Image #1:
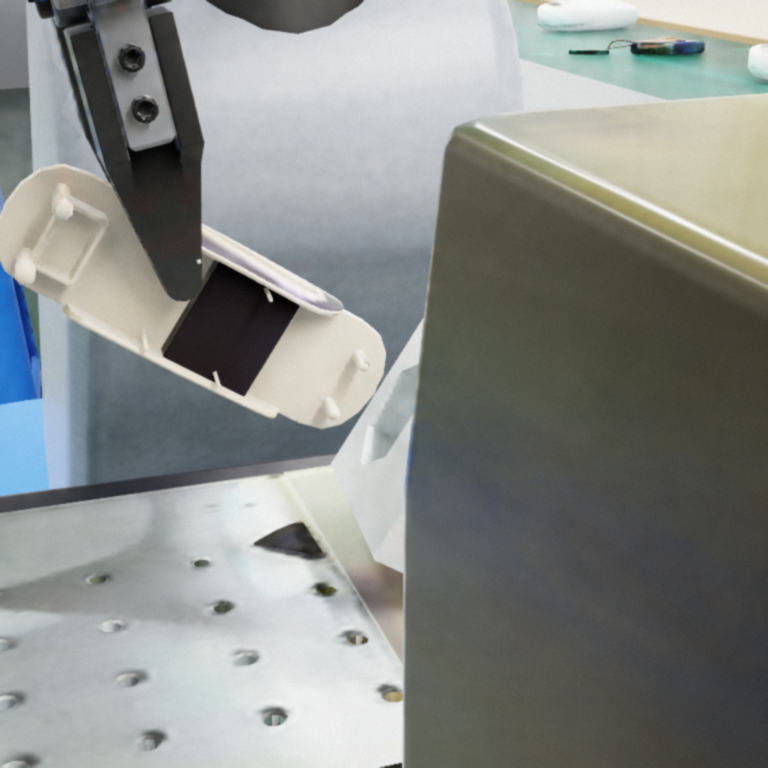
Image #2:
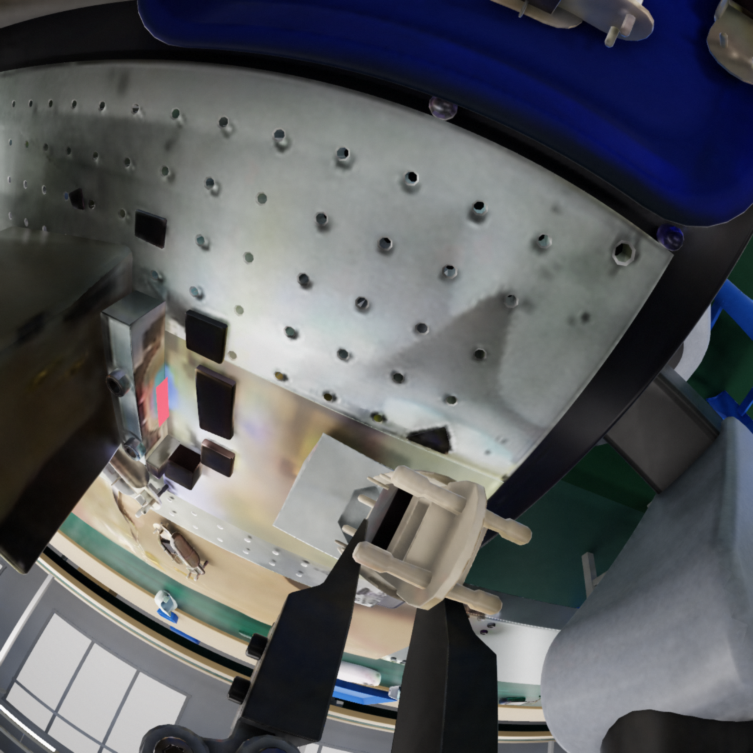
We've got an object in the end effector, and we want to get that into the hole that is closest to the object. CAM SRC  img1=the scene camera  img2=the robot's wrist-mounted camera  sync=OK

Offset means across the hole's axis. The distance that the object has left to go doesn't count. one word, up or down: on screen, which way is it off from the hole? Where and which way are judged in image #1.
up
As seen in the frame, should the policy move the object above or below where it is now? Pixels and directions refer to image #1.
Below
